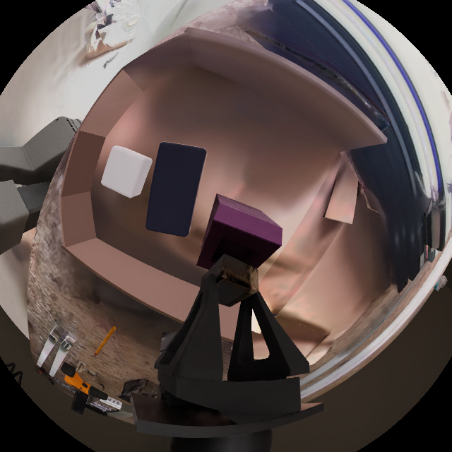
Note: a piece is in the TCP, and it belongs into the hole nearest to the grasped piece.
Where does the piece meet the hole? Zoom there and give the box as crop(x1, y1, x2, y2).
crop(210, 220, 310, 320)
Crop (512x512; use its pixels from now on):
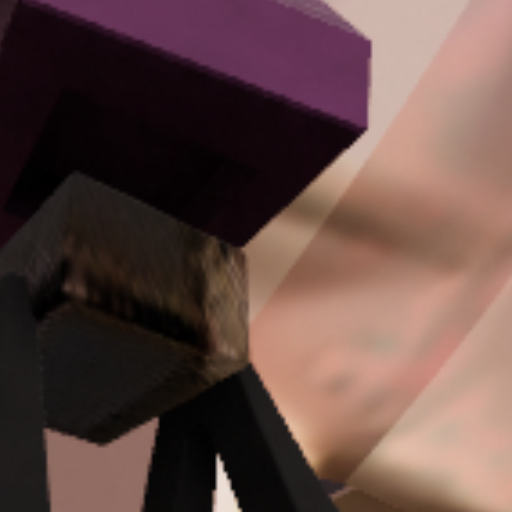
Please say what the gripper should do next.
Tilt the piece's rear end 7 deg left and 7 deg farther from the camera, pivoting on its leading end. Roll it 11 deg counterclockwise, as seen from its rear end. Move the piece 0.7 mm right. Then guide it straight in.
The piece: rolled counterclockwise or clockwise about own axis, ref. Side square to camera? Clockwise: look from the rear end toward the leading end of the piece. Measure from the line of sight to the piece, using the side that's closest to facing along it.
Clockwise
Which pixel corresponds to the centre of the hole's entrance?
(119, 192)
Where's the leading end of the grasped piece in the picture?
(95, 272)
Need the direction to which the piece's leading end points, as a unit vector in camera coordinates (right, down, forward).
[0.10, -0.68, 0.73]
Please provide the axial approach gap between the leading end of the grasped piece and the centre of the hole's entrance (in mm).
16.1 mm
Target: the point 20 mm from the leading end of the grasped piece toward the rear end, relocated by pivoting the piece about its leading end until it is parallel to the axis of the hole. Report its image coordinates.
(66, 385)
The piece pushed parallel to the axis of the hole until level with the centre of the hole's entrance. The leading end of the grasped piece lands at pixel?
(115, 190)
